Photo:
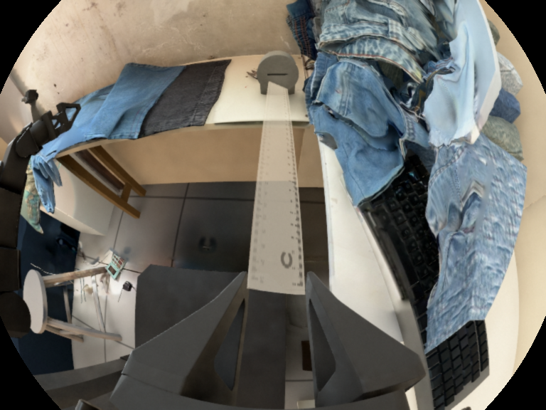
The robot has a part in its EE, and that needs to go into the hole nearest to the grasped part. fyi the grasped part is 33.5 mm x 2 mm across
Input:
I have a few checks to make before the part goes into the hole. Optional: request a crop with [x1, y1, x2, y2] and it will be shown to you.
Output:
[210, 50, 310, 150]
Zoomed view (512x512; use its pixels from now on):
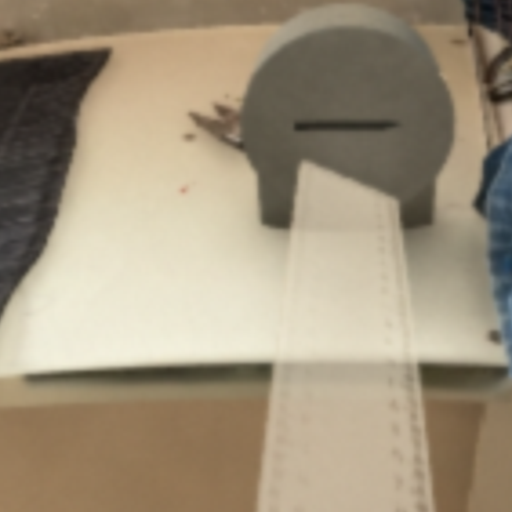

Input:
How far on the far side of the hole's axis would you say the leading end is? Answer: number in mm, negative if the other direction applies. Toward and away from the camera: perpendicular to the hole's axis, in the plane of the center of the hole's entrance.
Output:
18.6

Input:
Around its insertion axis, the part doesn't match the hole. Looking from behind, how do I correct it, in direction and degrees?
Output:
Counter-clockwise by 25°

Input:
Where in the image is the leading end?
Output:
[348, 181]

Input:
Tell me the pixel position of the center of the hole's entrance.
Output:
[347, 125]

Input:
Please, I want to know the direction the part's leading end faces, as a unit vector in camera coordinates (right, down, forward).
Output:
[0.02, -0.78, 0.62]

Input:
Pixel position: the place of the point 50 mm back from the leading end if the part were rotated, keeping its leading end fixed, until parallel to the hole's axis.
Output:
[350, 235]
